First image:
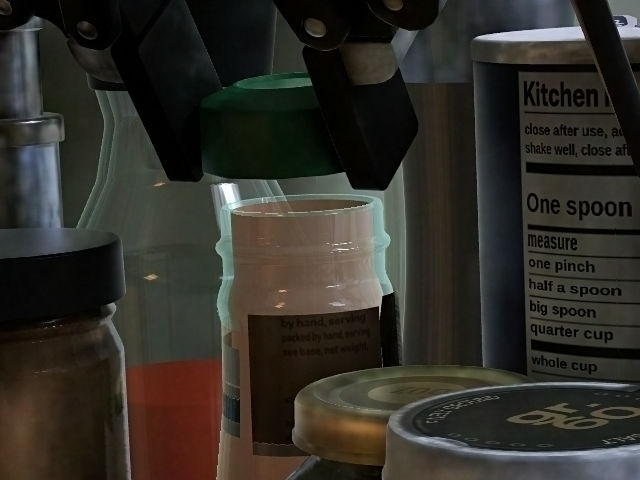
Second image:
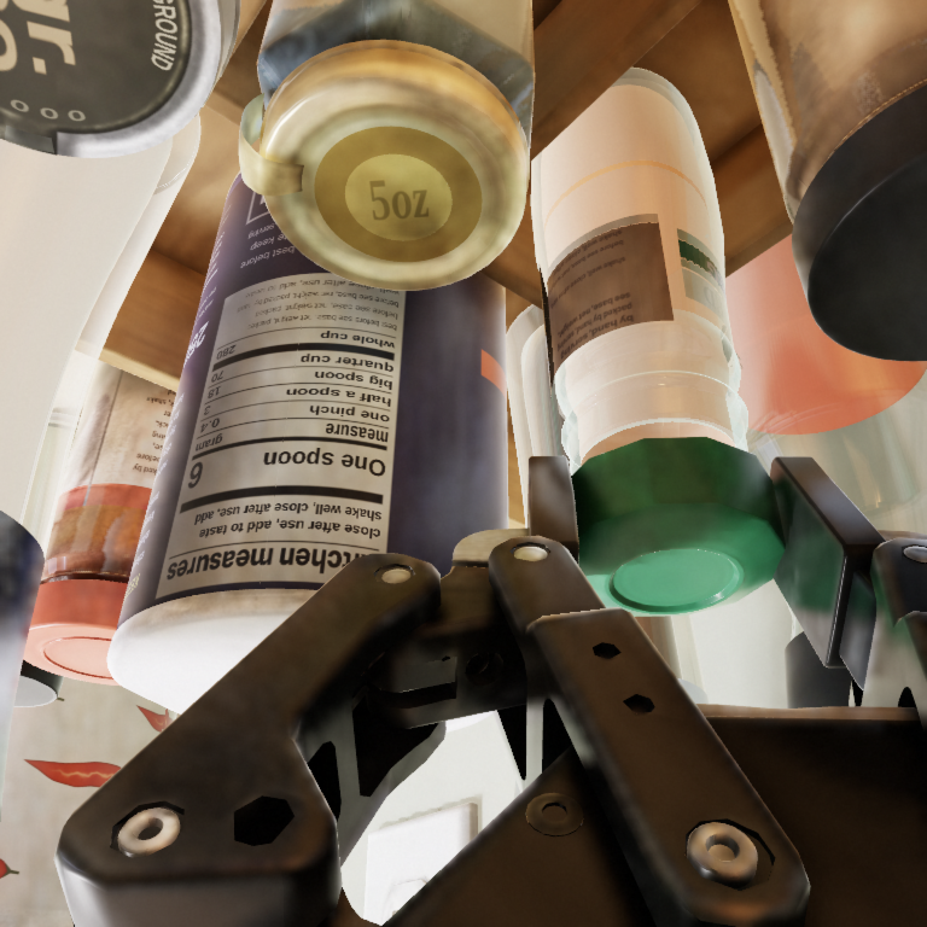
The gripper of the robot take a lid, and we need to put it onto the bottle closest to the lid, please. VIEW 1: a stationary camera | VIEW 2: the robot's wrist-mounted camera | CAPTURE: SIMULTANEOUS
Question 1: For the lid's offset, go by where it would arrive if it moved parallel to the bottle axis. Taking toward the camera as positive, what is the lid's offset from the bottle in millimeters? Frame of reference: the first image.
1.9 mm

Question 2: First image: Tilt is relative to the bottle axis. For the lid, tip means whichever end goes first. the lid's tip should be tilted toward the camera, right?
yes

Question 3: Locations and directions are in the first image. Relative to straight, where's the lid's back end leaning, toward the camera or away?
It's leaning toward the camera.

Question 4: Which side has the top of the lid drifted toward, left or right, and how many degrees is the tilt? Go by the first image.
Left, 2°

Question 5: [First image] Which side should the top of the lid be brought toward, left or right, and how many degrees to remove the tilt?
Right, 2°
